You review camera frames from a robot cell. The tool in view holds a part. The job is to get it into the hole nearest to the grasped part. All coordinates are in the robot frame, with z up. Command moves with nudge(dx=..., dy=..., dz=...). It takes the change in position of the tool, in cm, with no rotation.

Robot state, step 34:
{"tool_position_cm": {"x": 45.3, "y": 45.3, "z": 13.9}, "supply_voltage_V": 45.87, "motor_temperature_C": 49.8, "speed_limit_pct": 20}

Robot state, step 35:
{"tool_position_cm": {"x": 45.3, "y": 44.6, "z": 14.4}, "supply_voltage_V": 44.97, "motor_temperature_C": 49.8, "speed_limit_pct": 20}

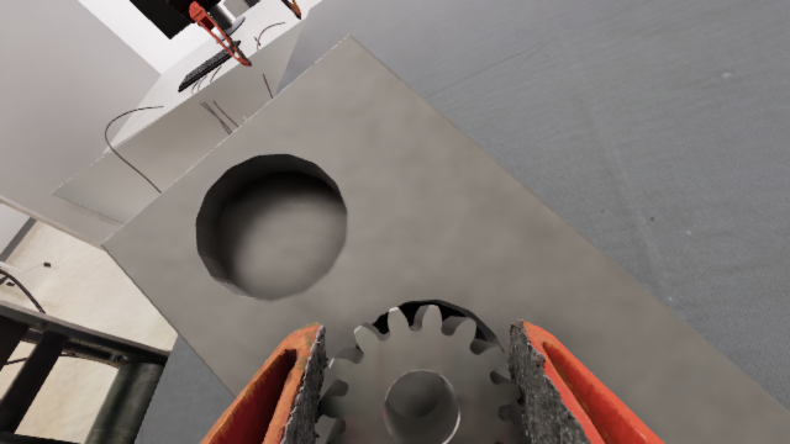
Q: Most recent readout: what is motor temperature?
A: 49.8 C
